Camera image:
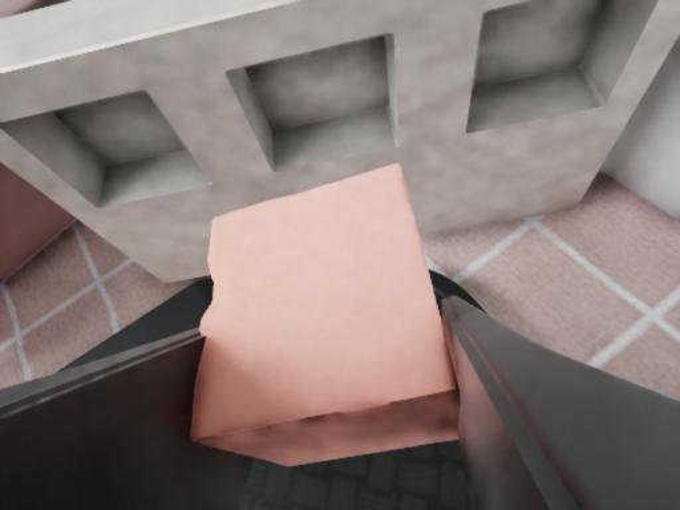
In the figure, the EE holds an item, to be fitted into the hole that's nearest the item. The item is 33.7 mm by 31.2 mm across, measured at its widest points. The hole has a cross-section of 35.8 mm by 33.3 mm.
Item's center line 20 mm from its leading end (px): (339, 334)
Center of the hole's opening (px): (323, 114)
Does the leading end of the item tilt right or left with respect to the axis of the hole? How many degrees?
0 degrees
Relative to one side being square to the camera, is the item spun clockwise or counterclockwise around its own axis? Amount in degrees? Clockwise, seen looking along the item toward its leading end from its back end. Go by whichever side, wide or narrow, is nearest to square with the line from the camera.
14 degrees counterclockwise
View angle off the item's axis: 53 degrees
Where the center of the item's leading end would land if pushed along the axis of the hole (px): (315, 114)
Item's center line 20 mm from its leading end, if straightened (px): (340, 338)
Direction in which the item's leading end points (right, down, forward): [-0.10, -0.81, 0.57]
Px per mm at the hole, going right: 4.2
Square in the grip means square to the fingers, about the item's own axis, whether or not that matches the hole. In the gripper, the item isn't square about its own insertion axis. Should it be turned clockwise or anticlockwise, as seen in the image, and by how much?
clockwise, 4°
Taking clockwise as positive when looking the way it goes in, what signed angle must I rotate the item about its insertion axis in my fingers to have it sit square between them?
4°
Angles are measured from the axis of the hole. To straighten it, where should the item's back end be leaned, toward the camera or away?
It should be leaned away from the camera.
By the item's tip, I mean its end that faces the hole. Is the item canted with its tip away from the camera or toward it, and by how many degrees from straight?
Tip away from the camera, 6°
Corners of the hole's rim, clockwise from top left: (223, 70), (393, 31), (400, 147), (273, 172)
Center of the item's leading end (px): (329, 240)
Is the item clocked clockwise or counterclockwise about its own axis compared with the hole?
Counterclockwise
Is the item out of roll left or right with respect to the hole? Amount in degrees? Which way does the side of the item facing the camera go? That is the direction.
7 degrees left
